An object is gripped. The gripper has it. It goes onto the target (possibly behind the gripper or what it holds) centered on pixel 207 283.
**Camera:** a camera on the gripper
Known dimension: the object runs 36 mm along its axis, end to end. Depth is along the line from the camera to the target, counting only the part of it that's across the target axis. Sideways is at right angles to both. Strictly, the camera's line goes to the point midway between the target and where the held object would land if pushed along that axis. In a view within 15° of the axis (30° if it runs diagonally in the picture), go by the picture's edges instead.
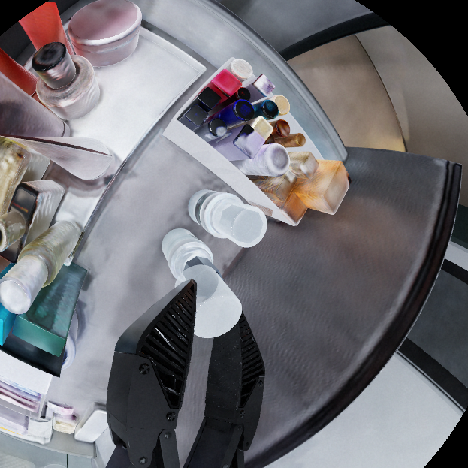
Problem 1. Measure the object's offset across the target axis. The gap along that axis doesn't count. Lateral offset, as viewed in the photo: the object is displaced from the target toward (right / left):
Left

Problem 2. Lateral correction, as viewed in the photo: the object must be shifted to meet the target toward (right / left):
Right

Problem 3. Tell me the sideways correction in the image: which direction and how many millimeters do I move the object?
Right, 6.7 mm

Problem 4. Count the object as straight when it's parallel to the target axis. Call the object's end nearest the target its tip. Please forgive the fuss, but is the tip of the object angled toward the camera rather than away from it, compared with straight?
Yes

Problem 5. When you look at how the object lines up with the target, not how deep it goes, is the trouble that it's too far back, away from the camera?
No

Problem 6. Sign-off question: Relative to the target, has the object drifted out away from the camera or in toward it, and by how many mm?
In toward the camera, 10.7 mm
